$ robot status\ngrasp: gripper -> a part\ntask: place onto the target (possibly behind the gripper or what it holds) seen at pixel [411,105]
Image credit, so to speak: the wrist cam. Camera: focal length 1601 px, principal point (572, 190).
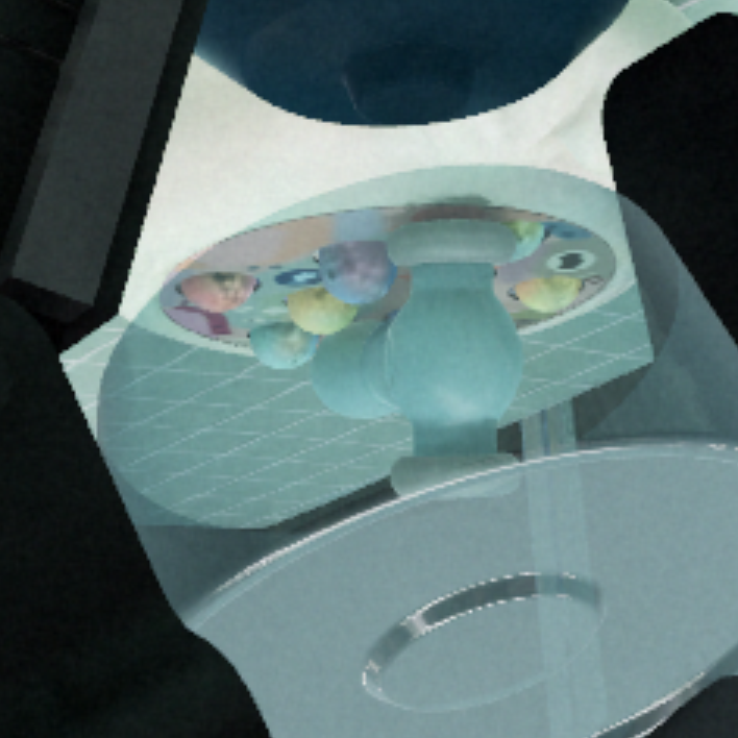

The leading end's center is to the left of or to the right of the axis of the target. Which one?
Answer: Left

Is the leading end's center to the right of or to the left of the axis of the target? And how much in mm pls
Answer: 3 mm left

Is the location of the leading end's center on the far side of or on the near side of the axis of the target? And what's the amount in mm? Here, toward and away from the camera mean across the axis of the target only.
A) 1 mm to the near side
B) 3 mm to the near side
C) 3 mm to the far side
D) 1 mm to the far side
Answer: B

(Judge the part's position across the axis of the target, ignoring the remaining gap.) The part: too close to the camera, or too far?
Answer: Too close

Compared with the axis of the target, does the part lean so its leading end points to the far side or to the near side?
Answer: Far side

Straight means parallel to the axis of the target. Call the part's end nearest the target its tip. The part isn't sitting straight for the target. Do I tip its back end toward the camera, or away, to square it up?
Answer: Away

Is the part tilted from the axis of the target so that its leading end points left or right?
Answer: Left

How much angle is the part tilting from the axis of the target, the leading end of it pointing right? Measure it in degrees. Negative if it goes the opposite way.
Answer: -11
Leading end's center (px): (402, 368)
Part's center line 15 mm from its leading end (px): (451, 528)
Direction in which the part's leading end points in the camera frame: [-0.31, -0.73, 0.61]
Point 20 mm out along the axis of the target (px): (429, 321)

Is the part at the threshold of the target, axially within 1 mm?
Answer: No
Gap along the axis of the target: 25 mm
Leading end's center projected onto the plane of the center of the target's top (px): (381, 91)
